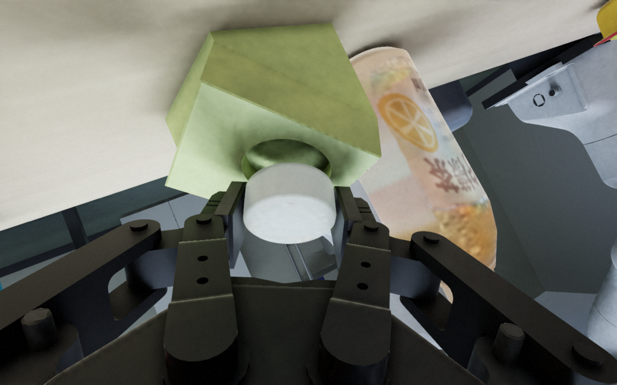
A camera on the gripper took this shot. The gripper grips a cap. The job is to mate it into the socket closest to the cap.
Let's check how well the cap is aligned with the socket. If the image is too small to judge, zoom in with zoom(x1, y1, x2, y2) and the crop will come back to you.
zoom(200, 70, 380, 250)
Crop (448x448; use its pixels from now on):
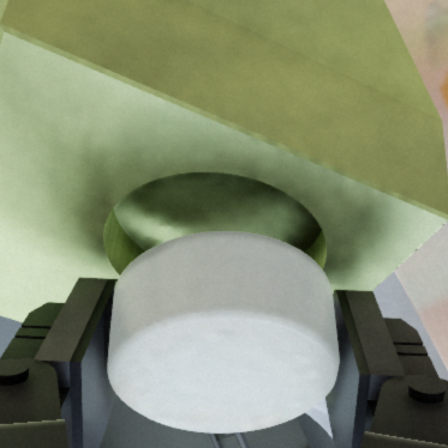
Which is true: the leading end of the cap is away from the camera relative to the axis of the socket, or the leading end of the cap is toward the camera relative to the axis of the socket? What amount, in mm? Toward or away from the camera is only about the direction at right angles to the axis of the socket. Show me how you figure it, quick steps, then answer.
Leading end at (223,300), socket at (215,251)
Gap along the axis ≈ 8.3 mm
Pushed straight in, it lands at (226,264)
Its miss has a component of 12.0 px away from the camera
Scale that way ≈ 3.45 px/mm
Offset = 12.0 / 3.45 = 3.5 mm
Answer: 3.5 mm away
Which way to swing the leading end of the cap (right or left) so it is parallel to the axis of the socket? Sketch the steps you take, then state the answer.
Leading end at (223,300)
10 mm back along its center line: (223,347)
If it were straight, that would be at (218,347)
The difference has a component of 4.9 px right
At about 5.84 px/mm, that's 4.9 / 5.84 = 0.8 mm
Its rear end leans asin(0.8 / 10) = 5° that way, so its leading end points left
Answer: right
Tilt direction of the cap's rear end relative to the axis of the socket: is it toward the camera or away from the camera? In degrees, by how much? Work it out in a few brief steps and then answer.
If it were straight, the cap would be seen about 54° from end-on
It's seen about 53° from end-on
Its rear end leans 54 - 53 = 1° toward the camera, so its leading end points away from the camera
Answer: 1 deg toward
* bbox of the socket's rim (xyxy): [103, 172, 326, 315]
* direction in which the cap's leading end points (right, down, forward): [-0.04, -0.80, 0.59]
